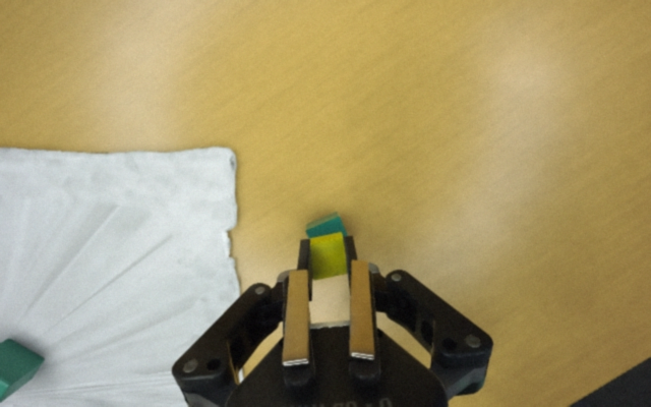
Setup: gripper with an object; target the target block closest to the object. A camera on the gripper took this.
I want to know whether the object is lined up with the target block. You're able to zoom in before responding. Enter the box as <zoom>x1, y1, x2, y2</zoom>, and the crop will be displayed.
<zoom>260, 190, 370, 300</zoom>
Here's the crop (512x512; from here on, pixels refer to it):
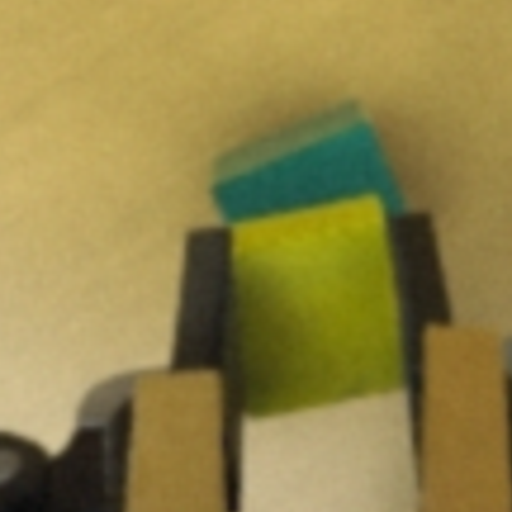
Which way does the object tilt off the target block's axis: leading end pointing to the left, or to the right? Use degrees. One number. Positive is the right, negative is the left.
1.7
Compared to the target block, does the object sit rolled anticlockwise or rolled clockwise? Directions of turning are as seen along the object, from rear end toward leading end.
Clockwise
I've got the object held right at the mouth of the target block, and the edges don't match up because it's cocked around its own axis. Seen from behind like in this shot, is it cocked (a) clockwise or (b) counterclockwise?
a
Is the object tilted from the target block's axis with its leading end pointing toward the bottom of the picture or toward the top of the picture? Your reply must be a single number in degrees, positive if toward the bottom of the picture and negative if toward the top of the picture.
-1.5
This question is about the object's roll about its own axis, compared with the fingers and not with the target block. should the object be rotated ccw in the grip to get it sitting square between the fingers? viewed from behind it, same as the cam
no
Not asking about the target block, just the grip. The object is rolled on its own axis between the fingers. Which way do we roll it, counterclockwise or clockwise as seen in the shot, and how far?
Clockwise, 6.2°
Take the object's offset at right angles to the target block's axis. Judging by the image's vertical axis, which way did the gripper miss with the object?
Down
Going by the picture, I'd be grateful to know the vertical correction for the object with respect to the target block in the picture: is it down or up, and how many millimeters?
Up, 4.9 mm
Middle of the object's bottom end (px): (314, 289)
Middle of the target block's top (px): (320, 228)
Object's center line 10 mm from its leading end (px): (315, 310)
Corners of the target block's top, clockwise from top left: (207, 188), (369, 120), (431, 267), (272, 334)
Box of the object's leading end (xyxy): [215, 193, 410, 383]
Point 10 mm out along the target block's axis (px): (323, 243)
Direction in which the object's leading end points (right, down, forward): [-0.01, -0.16, 0.99]
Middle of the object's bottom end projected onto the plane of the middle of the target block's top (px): (308, 256)
